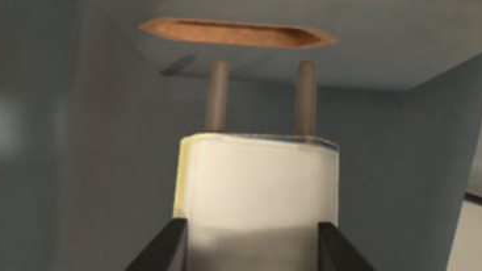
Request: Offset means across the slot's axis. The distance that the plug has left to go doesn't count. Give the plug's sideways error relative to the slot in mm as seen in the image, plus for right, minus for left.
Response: +6.1 mm
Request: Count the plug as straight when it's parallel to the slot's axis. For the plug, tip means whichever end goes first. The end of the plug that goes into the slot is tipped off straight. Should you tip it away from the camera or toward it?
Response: toward
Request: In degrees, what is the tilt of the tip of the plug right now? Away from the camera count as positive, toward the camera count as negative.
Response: +10°
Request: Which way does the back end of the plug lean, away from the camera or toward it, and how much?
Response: Toward the camera, 10 degrees.
